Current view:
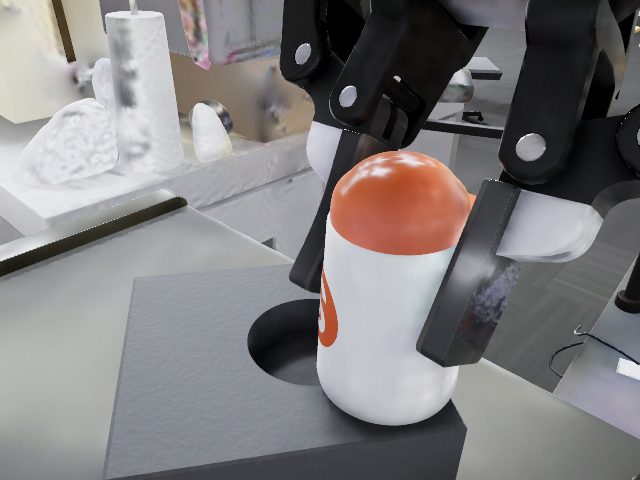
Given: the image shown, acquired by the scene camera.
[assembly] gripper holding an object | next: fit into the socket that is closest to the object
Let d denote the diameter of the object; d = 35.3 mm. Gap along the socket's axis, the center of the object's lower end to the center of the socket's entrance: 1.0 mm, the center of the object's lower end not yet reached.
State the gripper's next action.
Shift the object 20 mm to the left and 12 mm further from the camera. Then guide it straight in.
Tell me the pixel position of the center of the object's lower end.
(385, 371)
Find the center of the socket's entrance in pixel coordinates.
(313, 337)
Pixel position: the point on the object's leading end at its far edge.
(384, 326)
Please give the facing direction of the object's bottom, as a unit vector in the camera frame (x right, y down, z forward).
[0.00, 0.85, 0.53]
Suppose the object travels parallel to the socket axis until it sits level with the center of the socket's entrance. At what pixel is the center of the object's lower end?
(385, 374)
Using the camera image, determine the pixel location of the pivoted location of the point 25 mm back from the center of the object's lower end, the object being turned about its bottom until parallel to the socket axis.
(394, 291)
